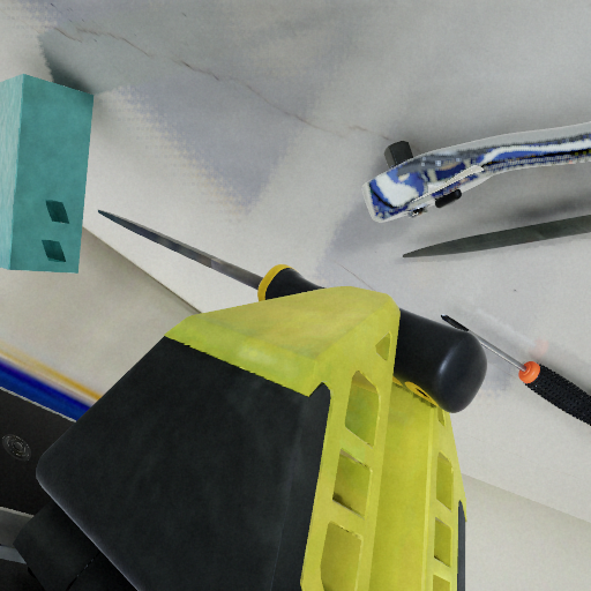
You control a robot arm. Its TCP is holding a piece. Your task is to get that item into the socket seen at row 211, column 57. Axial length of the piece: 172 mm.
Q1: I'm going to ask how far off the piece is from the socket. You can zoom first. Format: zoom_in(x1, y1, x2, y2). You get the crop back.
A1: zoom_in(10, 130, 160, 280)
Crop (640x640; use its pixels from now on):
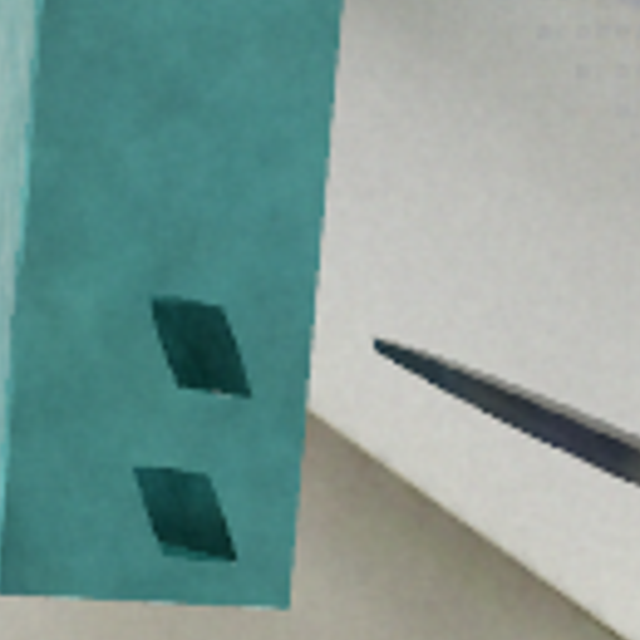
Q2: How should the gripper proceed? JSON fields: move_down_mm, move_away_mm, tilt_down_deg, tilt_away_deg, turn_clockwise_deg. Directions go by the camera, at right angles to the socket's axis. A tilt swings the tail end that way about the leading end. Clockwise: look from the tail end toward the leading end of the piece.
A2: {"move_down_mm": 2.0, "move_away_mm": -7.1, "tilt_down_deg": -9, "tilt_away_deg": 2, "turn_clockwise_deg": 0}
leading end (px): [379, 344]
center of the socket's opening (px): [200, 346]
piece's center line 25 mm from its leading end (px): [495, 397]
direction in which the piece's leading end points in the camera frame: [-0.67, -0.30, 0.68]
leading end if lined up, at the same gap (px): [306, 358]
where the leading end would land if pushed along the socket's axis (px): [270, 334]
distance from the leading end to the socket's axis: 7.3 mm
